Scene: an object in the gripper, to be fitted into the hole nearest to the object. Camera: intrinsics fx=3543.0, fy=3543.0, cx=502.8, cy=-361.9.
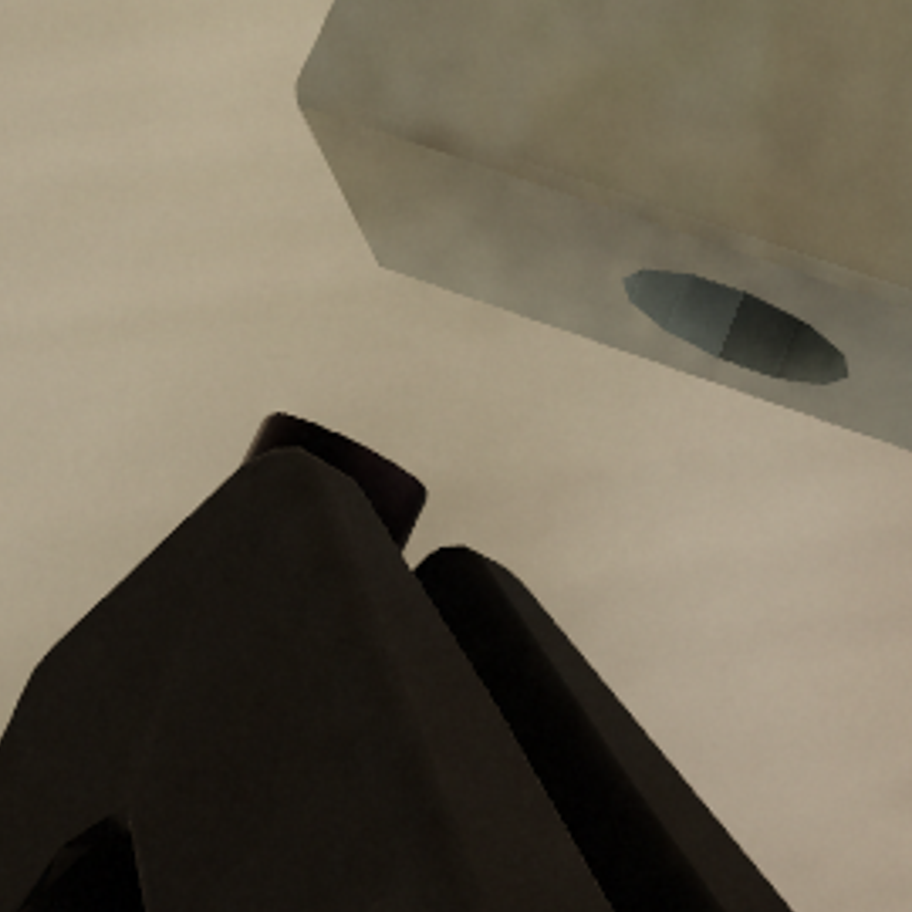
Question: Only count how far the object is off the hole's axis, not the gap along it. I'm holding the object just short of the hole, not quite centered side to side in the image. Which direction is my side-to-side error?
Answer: Leftward.

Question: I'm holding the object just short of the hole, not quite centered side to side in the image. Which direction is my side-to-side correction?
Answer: Rightward.

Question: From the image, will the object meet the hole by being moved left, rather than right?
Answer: No

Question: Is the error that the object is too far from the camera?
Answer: Yes

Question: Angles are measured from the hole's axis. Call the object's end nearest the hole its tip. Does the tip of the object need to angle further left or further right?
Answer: Further left

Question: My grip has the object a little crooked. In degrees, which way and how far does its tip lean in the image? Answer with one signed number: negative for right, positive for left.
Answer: -2°

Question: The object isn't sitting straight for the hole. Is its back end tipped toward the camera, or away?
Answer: Away

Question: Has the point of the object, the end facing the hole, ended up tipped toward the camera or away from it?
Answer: Toward the camera

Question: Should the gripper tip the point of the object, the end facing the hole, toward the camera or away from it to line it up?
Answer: Away from it
